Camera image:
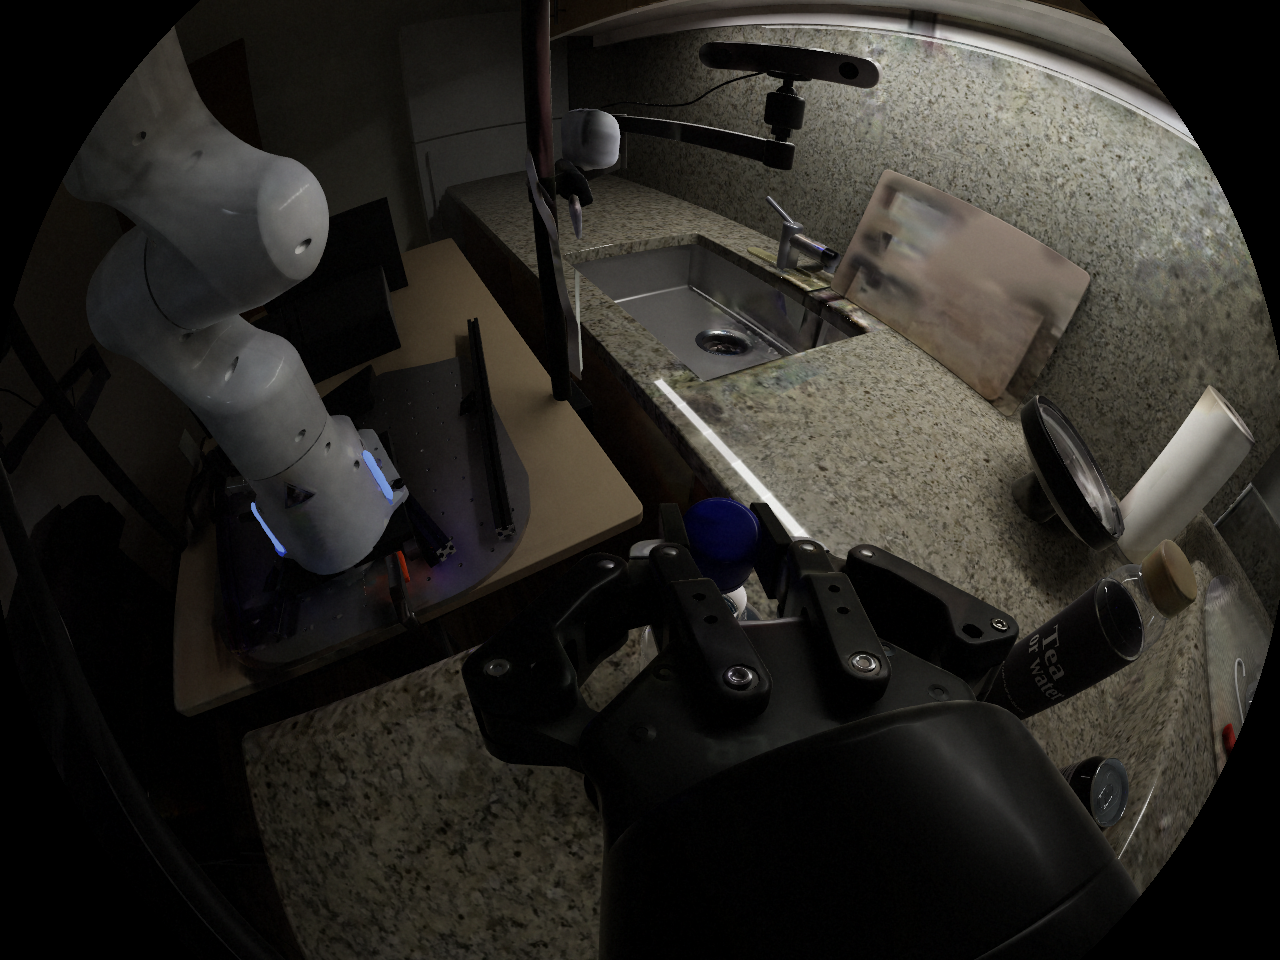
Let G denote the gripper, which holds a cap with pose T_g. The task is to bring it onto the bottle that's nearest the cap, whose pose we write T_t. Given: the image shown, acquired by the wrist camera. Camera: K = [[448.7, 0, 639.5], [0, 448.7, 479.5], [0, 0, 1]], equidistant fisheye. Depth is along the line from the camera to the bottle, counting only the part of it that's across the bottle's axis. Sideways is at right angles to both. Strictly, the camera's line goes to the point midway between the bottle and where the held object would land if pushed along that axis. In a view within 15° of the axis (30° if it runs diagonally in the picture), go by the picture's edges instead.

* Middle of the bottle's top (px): [719, 596]
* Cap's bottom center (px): [714, 560]
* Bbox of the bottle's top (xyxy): [692, 572, 746, 621]
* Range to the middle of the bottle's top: 20.9 cm
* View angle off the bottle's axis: 28 degrees
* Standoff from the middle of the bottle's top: 33.5 mm
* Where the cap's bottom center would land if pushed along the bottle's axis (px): [702, 597]
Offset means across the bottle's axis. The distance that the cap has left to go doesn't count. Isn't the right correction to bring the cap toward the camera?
No
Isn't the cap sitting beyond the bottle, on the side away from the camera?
No
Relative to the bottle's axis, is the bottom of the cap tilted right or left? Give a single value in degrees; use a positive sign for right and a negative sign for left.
1
